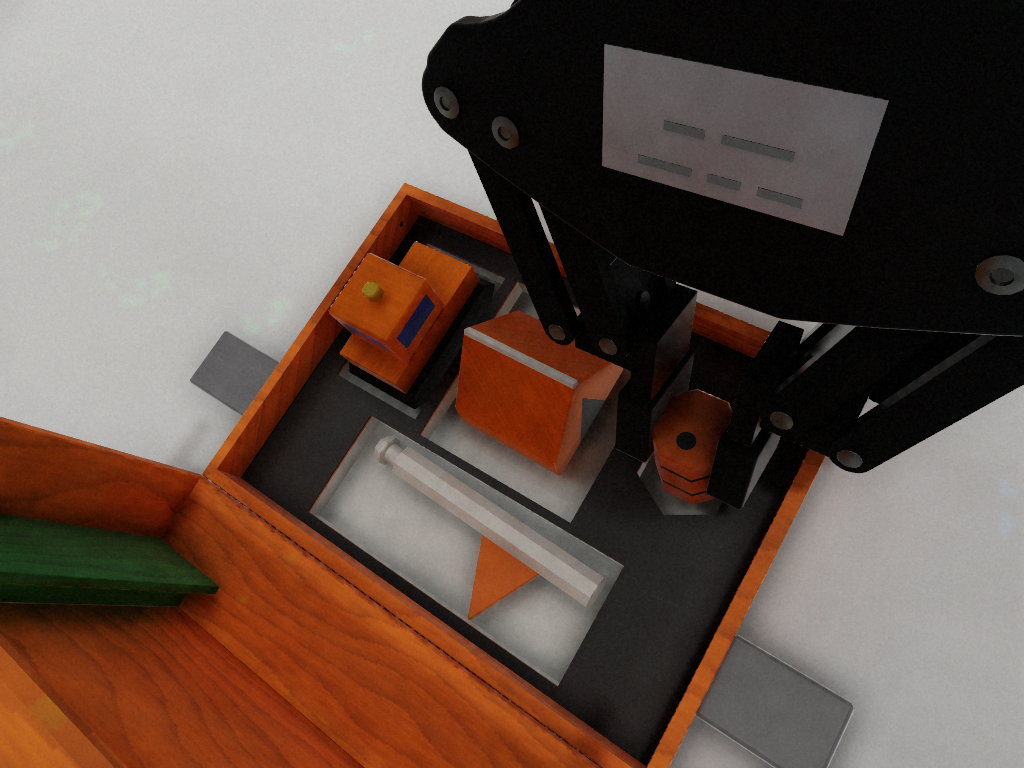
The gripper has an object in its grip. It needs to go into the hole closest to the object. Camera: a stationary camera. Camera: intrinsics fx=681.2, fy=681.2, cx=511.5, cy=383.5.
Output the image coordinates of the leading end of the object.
[695, 468]
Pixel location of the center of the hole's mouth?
[686, 471]
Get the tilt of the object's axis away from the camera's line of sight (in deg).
20
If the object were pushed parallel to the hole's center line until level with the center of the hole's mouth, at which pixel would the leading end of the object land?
[695, 469]
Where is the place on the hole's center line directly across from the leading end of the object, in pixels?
[686, 469]
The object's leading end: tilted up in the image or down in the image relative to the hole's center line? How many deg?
7° down
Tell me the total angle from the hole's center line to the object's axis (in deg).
7
